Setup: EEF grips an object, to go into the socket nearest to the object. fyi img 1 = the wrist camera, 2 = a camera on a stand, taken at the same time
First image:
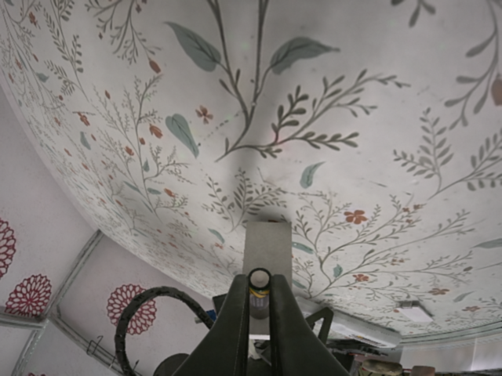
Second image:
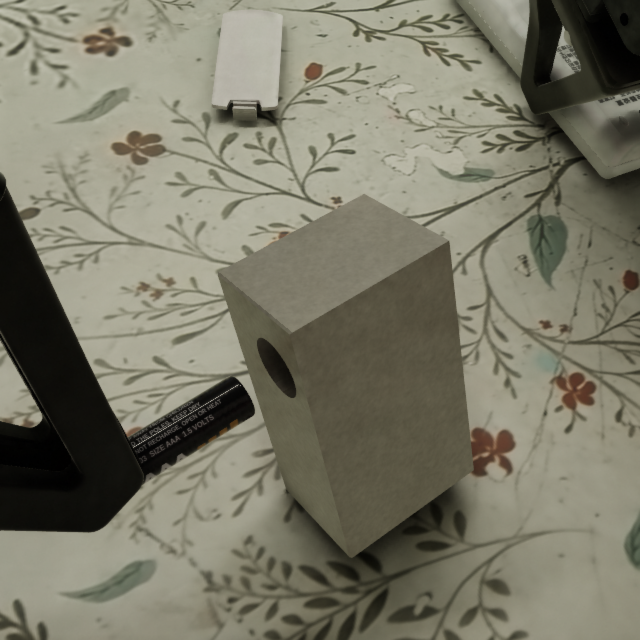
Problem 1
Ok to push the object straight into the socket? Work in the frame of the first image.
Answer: Yes. It's lined up and straight, so push it straight in.
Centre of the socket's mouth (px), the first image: [260, 306]
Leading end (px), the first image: [259, 301]
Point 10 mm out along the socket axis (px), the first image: [260, 303]
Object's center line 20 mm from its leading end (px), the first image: [259, 292]
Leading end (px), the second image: [244, 394]
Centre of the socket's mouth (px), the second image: [276, 368]
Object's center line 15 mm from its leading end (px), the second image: [186, 429]
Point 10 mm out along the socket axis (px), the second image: [238, 390]
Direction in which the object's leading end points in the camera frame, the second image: [0.80, -0.48, 0.35]
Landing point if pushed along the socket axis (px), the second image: [278, 373]
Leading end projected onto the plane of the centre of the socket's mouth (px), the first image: [259, 304]
